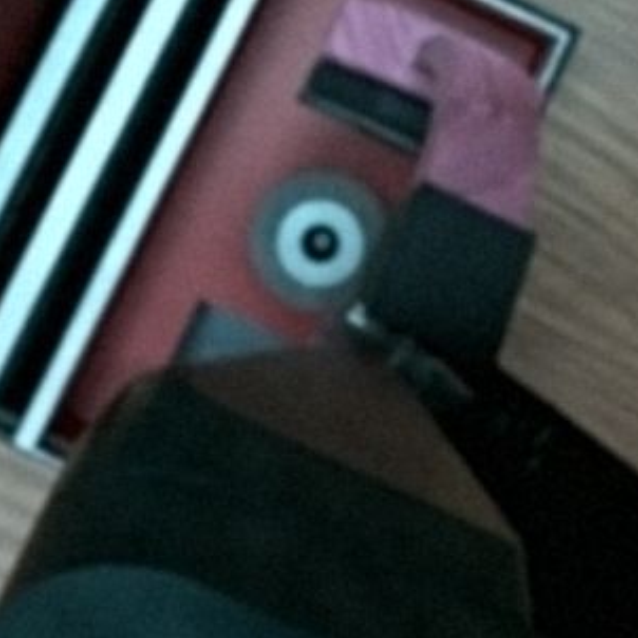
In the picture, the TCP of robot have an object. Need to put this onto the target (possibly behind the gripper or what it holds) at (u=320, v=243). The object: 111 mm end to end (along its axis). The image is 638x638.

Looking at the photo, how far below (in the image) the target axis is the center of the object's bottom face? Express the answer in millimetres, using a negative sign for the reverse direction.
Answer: -0.2
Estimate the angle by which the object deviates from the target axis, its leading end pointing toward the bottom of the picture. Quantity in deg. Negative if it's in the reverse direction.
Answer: -1
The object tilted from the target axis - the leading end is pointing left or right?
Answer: left
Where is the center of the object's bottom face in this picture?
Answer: (319, 261)
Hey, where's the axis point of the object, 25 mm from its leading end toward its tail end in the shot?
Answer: (329, 281)
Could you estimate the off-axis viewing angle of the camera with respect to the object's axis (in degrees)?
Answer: 10 degrees
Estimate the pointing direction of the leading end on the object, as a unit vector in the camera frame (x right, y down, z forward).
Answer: [-0.09, 0.04, 1.00]
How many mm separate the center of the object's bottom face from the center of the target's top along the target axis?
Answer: Unclear when looking along the axis: probably 28 to 55 mm. A look from the side would help.
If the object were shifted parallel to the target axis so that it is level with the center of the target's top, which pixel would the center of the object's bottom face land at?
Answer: (320, 242)
